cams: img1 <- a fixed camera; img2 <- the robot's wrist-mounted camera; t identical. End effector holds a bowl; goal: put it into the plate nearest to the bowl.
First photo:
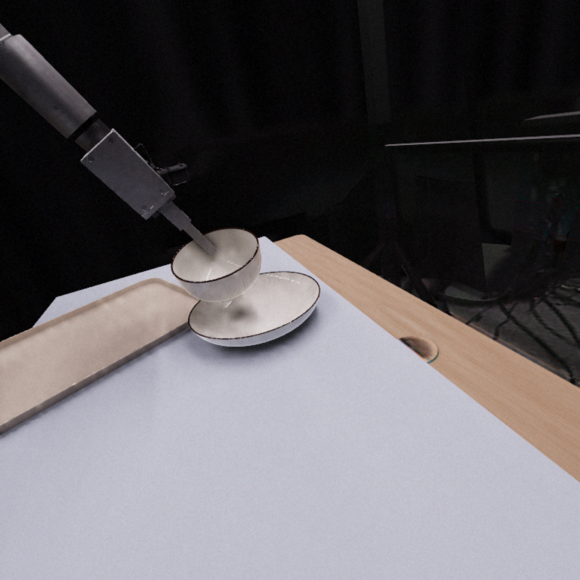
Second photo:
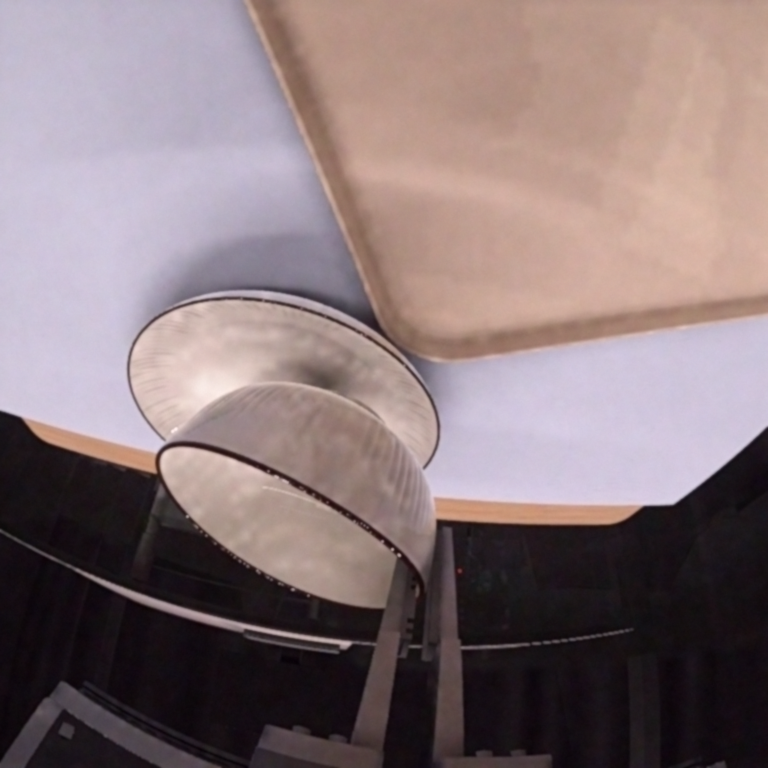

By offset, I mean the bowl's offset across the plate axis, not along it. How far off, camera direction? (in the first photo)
35.6 mm too far from the camera.

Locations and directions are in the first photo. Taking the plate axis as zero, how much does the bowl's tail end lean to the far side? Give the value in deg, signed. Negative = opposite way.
-16
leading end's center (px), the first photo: (229, 288)
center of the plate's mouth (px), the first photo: (254, 299)
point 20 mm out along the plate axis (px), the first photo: (250, 286)
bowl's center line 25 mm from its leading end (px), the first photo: (224, 275)
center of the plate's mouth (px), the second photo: (274, 432)
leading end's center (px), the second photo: (341, 432)
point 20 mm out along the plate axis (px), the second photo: (265, 463)
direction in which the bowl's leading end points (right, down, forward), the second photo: [0.32, -0.63, 0.71]
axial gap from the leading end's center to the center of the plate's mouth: 10.1 mm
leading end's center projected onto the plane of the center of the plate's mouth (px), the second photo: (343, 415)
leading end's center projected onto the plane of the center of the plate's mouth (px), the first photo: (231, 295)

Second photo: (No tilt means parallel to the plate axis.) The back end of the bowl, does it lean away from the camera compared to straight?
No

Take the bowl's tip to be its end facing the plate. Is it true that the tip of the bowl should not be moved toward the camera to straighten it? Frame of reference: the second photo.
No
